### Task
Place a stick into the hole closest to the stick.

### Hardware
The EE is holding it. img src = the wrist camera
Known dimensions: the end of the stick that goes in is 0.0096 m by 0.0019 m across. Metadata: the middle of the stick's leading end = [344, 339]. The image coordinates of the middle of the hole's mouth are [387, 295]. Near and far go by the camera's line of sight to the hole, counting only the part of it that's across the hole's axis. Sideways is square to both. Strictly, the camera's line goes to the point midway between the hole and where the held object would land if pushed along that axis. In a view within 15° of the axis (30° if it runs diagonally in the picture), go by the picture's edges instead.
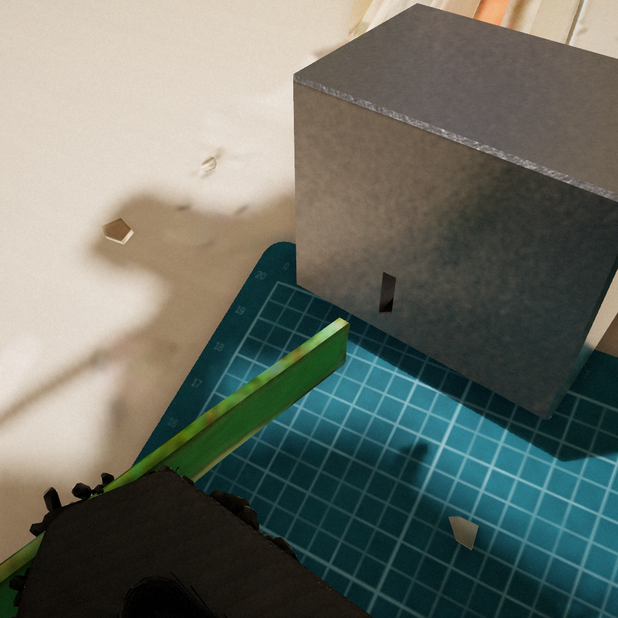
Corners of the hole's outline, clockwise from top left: [383, 271], [396, 277], [390, 318], [378, 312]
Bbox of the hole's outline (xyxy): [378, 271, 396, 318]
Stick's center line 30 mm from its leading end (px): [205, 445]
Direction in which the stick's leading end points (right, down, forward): [0.65, -0.44, 0.61]
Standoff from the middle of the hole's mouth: 17 mm
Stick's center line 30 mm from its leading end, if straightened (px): [215, 468]
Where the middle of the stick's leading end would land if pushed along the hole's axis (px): [399, 284]
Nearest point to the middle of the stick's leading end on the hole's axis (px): [332, 349]

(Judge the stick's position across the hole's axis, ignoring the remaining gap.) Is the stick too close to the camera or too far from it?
Too close

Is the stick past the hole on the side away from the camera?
No

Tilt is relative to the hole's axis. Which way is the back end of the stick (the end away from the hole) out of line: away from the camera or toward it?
Toward it

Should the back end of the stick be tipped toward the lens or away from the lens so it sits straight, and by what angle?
Away from the lens, 5°
